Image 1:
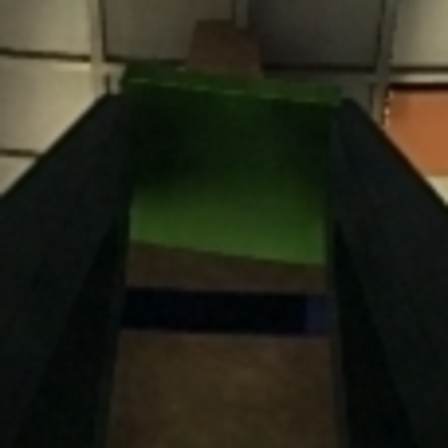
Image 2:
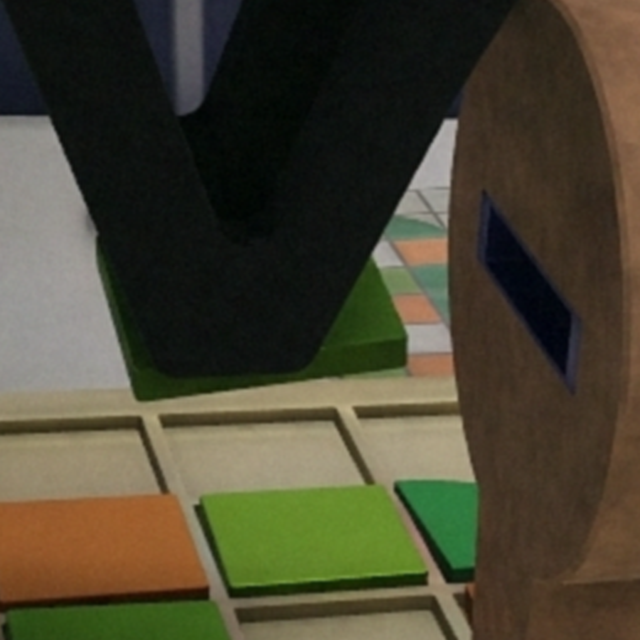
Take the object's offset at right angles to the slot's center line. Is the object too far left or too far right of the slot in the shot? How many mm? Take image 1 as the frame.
Right, 2.9 mm
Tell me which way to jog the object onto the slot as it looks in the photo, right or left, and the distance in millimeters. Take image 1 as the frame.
Left, 2.9 millimeters
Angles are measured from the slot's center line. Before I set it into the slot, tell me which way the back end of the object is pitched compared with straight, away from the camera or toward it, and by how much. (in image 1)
Away from the camera by 5.5°
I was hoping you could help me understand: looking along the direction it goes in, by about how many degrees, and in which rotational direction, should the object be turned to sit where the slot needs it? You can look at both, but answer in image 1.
7.5° counterclockwise
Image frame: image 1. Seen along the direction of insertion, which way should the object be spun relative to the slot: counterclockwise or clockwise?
It should be spun counterclockwise.
